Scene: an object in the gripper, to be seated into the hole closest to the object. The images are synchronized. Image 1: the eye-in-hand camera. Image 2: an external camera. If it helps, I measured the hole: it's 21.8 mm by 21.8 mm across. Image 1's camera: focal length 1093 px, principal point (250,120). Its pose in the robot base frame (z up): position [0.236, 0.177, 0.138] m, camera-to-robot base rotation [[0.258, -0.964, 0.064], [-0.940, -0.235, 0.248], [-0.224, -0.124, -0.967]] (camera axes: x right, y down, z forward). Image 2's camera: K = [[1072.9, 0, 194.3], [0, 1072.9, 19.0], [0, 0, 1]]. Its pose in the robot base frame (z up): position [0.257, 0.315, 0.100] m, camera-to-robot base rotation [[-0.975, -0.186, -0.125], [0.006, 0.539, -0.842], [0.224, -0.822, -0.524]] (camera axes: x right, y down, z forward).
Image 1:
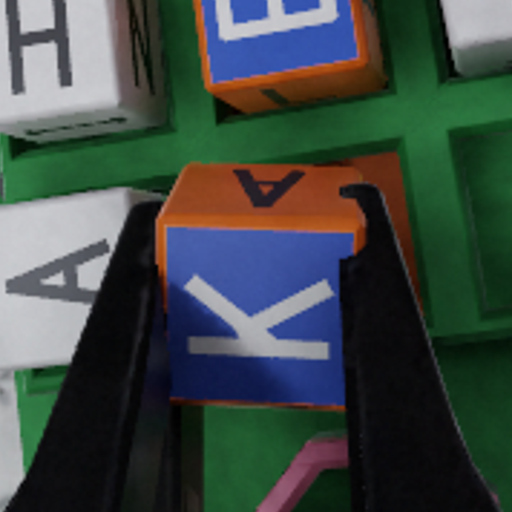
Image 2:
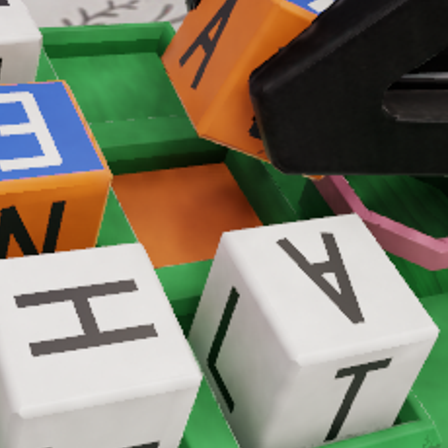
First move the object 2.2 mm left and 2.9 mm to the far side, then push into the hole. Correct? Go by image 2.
No. Tilt the object's back end 14° left and 17° to the near side, pivoting on its leading end. Roll it 12° counterclockwise, as seen from its back end. Then make that move, and guide it straight in.
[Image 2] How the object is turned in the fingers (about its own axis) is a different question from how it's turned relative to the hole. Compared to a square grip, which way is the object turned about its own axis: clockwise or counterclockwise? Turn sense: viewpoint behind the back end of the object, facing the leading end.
clockwise
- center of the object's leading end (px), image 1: (270,247)
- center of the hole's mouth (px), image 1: (325,244)
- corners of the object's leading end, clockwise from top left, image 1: (182,159), (362,164), (356,332), (183,325)
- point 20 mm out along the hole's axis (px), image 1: (296,241)
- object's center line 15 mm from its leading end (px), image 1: (262,297)
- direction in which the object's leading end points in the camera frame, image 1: [0.08, -0.22, 0.97]
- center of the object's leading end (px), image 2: (236,121)
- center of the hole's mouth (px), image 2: (197,194)
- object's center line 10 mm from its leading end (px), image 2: (275,60)
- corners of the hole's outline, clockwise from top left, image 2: (94,148), (234,134), (304,242), (152,266)
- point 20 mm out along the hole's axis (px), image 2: (230,84)
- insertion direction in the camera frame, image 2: [-0.22, 0.82, 0.52]
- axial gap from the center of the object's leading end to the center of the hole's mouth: 16.5 mm
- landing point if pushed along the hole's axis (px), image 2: (207,212)
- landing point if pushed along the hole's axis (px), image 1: (297,248)
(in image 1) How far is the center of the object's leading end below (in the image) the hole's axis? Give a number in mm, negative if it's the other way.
+0.6
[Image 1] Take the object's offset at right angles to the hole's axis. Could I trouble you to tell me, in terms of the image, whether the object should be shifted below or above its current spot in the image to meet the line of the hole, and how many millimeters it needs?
Above, 0.6 mm
